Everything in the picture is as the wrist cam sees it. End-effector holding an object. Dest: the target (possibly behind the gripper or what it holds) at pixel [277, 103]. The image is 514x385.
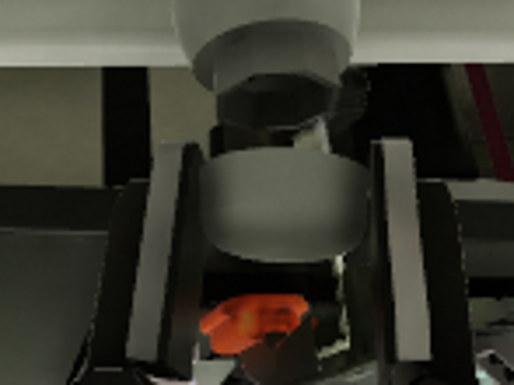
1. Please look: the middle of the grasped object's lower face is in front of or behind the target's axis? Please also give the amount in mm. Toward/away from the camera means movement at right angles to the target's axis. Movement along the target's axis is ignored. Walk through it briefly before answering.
Leading end at (284, 178), target at (277, 103)
Gap along the axis ≈ 14.3 mm
Pushed straight on, it lands at (276, 107)
Its miss has a component of 3.9 px away from the viewer
Scale that way ≈ 2.4 px/mm
Offset = 3.9 / 2.4 = 1.6 mm
Answer: 1.6 mm behind
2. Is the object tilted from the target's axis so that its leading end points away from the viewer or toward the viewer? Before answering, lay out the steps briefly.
If it were straight, the object would be seen about 69° from end-on
It's seen about 72° from end-on
Its tail end leans 72 - 69 = 3° away from the viewer, so its leading end points toward the viewer
Answer: Toward
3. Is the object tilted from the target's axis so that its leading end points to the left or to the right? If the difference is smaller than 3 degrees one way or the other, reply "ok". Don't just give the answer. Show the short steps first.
Leading end at (284, 178)
10 mm back along its center line: (283, 233)
If it were straight, that would be at (291, 232)
The difference has a component of 8.1 px to the left
At about 5.75 px/mm, that's 8.1 / 5.75 = 1.4 mm
Its tail end leans asin(1.4 / 10) = 8° that way, so its leading end points to the right
Answer: Right
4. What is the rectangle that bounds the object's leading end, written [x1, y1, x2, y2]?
[198, 147, 371, 202]
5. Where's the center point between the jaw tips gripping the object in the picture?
(285, 152)
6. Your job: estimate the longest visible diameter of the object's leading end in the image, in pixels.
172
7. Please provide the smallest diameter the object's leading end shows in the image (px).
55
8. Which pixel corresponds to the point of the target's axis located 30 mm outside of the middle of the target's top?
(297, 262)
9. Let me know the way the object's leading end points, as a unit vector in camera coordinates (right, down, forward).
[0.03, -0.87, 0.48]
